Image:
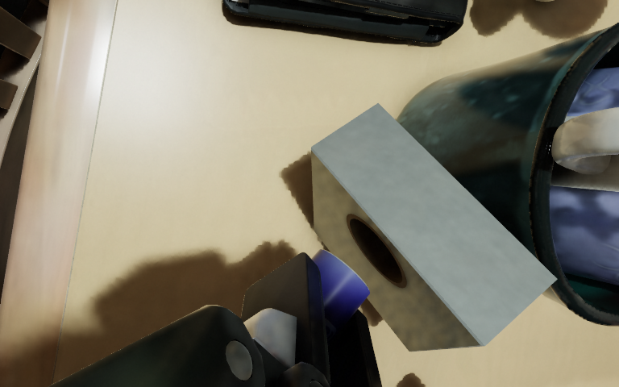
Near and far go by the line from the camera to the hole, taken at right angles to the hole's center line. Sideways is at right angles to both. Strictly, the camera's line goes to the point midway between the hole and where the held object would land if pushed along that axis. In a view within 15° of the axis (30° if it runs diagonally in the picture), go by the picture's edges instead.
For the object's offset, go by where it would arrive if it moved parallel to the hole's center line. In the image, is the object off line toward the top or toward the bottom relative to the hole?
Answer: Toward the top
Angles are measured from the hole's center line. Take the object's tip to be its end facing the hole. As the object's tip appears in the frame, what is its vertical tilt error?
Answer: Tip tilted up
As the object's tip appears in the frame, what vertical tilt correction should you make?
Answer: Tip tilted down
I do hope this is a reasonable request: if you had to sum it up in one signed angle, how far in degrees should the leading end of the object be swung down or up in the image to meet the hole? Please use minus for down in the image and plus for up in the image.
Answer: -12°
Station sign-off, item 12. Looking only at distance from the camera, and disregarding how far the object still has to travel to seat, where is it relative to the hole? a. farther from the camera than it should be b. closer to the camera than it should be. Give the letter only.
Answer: b
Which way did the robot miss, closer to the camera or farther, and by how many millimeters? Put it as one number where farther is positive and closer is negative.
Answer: -7 mm
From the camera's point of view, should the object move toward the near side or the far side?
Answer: Toward the far side.
